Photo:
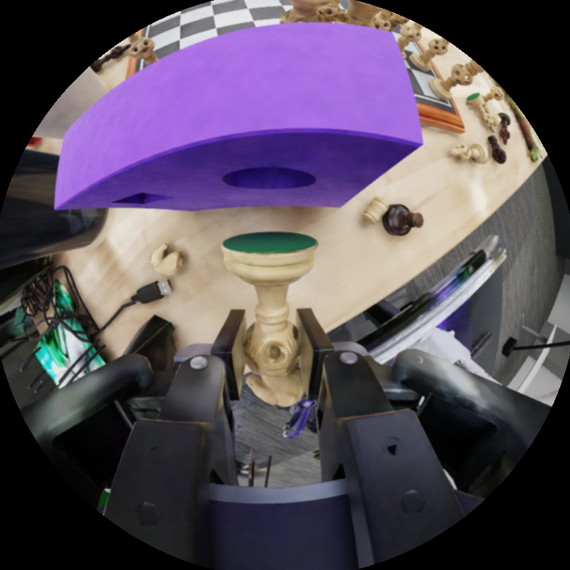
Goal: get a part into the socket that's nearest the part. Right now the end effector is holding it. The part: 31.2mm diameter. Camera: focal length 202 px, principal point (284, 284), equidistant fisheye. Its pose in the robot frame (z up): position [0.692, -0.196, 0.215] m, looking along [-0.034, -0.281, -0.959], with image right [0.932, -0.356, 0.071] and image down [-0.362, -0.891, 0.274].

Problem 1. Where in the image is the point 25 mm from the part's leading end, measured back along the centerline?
(271, 306)
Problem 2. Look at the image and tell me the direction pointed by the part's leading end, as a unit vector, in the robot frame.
[0.35, 0.93, 0.15]
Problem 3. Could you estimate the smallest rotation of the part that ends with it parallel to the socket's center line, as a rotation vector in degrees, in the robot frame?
[-8, 3, -1]
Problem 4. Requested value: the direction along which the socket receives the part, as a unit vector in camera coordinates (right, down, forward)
[0.02, -0.96, -0.27]
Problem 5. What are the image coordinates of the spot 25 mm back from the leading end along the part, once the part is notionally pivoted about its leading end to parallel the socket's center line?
(269, 311)
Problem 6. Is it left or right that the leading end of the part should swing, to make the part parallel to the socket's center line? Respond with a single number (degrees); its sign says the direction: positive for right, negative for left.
1.5
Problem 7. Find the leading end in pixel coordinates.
(269, 239)
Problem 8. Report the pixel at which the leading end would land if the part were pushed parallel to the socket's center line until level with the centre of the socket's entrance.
(270, 176)
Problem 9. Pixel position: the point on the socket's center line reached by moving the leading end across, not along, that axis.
(268, 238)
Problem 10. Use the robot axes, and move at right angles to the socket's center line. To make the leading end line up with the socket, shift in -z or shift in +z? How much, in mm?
-z, 5 mm
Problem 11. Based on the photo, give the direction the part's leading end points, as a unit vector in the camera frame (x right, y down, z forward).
[0.00, -0.91, -0.42]
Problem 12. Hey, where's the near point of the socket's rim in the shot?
(269, 166)
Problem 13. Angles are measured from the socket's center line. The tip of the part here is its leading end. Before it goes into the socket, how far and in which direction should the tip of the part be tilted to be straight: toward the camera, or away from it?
8.6° away from the camera
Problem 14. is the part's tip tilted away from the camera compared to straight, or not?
no
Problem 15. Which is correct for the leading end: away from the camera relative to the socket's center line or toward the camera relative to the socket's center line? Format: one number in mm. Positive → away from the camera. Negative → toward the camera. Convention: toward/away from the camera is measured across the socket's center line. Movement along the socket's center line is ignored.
-5
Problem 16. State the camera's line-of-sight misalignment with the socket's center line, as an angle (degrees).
76.3°
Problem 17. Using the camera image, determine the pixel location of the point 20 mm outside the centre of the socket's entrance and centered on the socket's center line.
(268, 236)
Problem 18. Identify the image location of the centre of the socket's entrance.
(269, 180)
